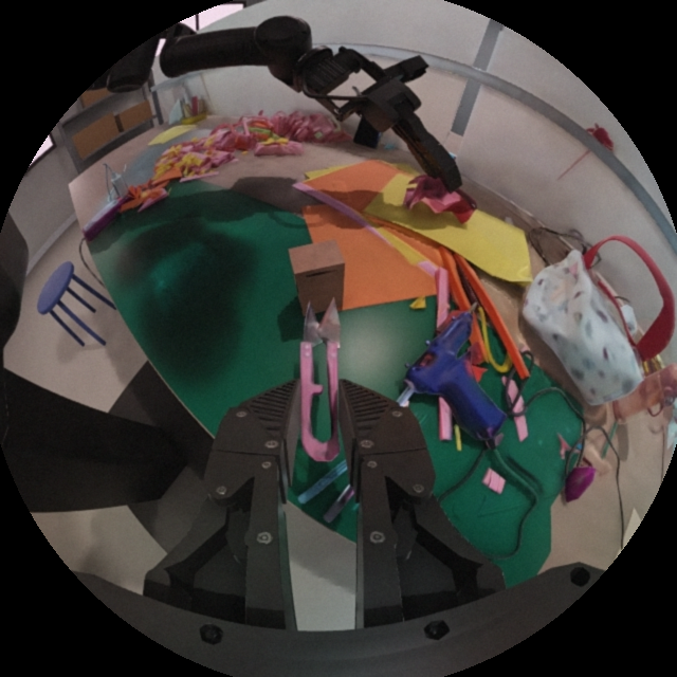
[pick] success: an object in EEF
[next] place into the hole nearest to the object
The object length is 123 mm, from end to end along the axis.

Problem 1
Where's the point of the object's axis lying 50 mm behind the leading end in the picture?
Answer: (322, 353)
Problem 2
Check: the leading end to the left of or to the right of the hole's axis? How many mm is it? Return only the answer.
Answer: left, 6.1 mm
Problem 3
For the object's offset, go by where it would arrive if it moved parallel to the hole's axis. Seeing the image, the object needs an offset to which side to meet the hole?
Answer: The right
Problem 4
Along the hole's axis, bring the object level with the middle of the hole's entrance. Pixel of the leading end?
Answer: (314, 275)
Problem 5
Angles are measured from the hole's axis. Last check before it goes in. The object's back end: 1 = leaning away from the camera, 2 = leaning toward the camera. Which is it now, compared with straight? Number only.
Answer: 2
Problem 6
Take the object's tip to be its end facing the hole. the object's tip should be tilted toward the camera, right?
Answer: yes
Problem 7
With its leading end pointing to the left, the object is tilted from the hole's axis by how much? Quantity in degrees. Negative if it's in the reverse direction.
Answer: -13
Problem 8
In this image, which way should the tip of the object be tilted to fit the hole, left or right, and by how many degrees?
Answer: Left, 13 degrees
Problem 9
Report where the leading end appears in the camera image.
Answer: (321, 298)
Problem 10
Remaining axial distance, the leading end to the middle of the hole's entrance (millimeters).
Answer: 24.4 mm
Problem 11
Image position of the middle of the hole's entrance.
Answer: (321, 273)
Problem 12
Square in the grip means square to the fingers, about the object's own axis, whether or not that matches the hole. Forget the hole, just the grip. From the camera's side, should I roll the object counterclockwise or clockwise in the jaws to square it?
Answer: clockwise
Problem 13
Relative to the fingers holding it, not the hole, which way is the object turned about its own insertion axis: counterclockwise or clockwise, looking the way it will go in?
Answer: Counterclockwise
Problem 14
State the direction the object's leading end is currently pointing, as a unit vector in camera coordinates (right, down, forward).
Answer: [-0.04, -0.85, 0.52]
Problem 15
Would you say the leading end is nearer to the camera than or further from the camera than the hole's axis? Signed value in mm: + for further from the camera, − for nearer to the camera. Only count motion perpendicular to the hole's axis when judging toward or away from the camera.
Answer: 0.6
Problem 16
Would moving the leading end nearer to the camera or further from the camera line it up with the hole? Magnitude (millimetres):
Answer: nearer, 0.6 mm
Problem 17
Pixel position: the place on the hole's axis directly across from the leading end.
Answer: (328, 295)
